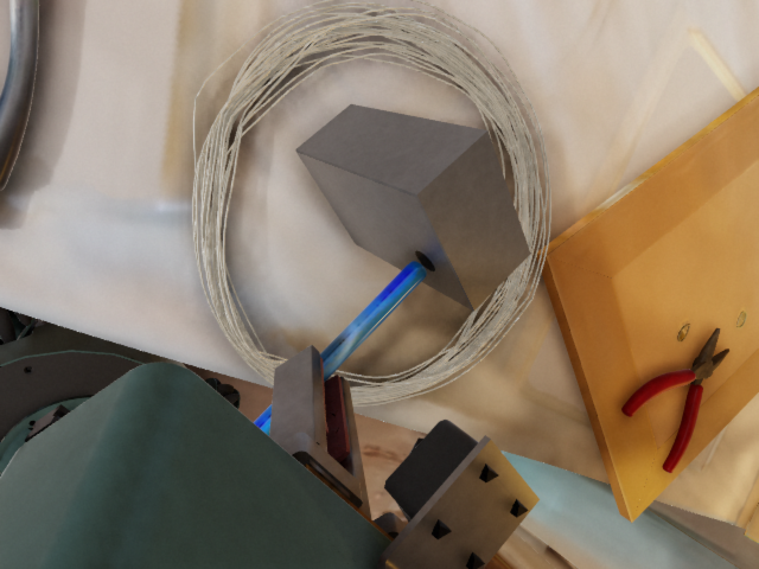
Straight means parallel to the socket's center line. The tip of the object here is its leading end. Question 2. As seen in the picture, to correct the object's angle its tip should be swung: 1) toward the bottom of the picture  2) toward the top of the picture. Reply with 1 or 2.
1

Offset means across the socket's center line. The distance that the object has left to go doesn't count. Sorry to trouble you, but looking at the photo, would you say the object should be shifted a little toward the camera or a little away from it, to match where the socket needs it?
toward
